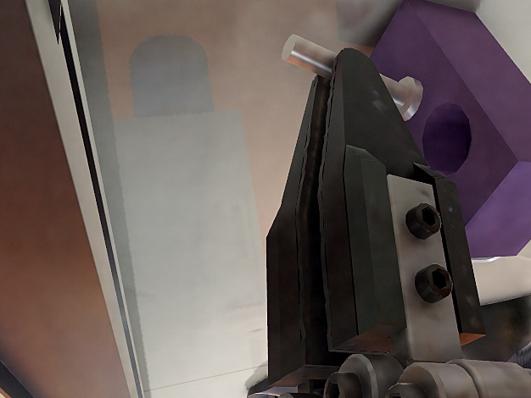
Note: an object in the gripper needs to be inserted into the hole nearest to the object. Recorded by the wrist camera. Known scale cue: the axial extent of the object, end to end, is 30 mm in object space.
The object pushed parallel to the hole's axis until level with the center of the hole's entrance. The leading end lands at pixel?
[429, 103]

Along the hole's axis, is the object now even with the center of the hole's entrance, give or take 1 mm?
No

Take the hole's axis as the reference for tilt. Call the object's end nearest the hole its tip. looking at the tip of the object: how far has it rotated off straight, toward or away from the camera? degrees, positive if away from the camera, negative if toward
-6°

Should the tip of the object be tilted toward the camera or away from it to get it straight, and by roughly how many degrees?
Away from the camera, 6°

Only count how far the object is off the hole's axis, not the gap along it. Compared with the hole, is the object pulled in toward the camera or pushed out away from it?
Pushed out

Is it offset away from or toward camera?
Away

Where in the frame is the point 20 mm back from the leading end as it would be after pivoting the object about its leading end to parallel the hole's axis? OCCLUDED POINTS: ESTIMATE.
[330, 90]

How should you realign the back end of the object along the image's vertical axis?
Tilt it down

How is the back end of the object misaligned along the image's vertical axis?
Tilted up

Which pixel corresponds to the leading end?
[408, 100]

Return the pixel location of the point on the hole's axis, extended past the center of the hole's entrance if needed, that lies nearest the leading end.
[424, 136]

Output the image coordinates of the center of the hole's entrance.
[445, 138]
